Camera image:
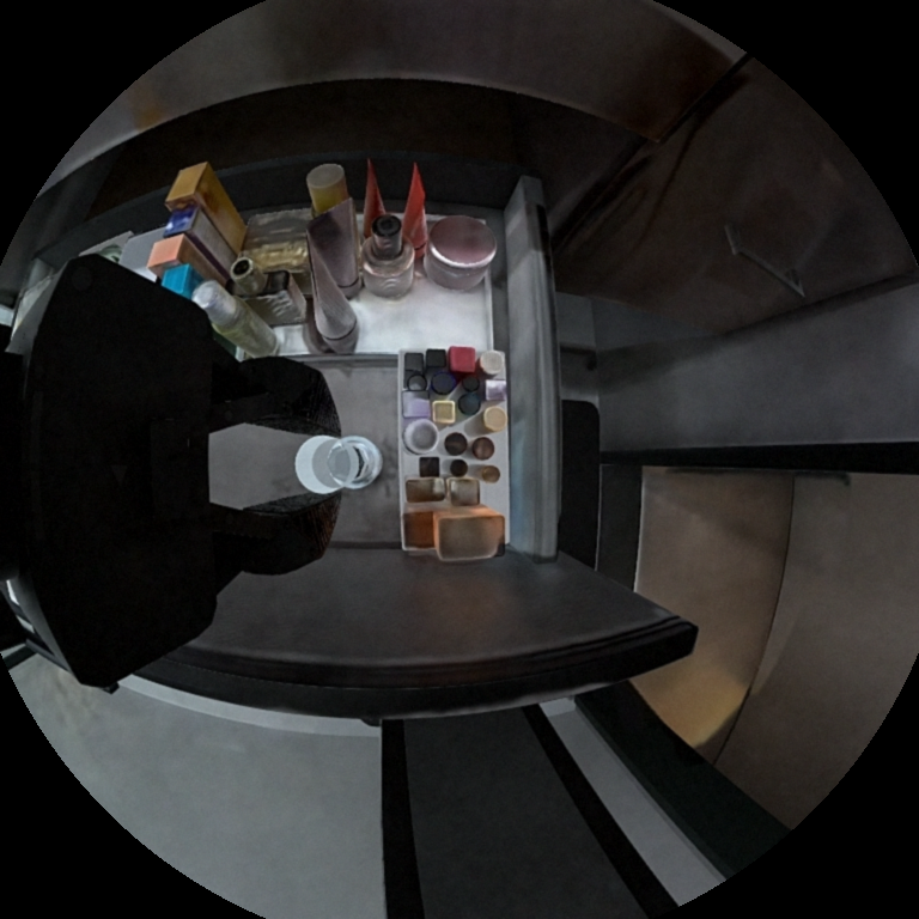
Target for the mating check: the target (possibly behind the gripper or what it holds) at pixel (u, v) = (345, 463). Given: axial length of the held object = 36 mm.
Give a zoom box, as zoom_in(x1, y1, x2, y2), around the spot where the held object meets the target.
zoom_in(280, 390, 400, 510)
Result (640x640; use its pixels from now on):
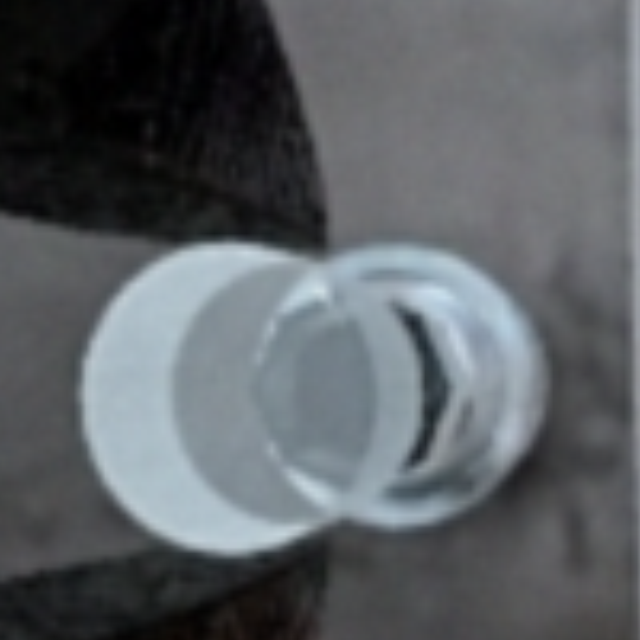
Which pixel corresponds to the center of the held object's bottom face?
(295, 393)
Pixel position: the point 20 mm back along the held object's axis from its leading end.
(258, 395)
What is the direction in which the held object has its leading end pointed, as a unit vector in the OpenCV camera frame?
[-0.16, 0.00, 0.99]
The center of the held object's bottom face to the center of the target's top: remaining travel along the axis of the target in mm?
Can't tell exactly when looking along the axis: about 0 to 23 mm. A side view would settle it.
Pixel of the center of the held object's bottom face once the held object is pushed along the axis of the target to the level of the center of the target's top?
(313, 391)
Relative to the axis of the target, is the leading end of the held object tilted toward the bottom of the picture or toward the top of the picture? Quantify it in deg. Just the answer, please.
0 deg
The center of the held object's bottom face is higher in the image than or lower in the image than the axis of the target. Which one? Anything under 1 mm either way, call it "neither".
neither
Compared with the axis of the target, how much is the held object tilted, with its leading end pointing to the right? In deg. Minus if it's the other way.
1
